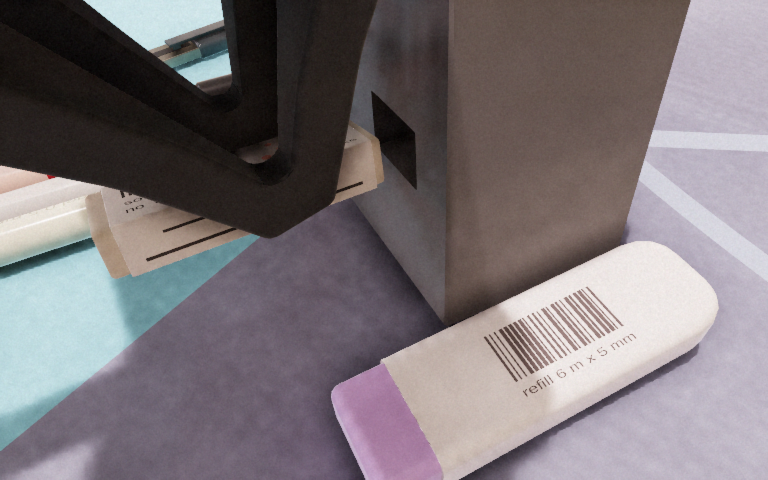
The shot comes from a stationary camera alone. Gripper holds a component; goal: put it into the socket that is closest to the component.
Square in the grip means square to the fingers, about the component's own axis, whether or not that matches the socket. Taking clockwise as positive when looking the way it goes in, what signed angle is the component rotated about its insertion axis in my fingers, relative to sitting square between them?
-17°

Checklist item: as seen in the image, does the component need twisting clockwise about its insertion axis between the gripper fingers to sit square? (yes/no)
Yes

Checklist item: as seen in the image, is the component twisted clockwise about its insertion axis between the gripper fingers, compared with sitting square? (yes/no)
No

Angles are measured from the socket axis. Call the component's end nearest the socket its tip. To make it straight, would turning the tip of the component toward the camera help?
Yes

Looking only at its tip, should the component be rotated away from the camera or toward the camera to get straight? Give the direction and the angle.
Toward the camera, 3°

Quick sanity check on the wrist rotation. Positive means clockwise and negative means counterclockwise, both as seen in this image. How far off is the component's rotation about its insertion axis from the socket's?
-8°

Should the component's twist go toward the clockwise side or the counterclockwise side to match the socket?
clockwise
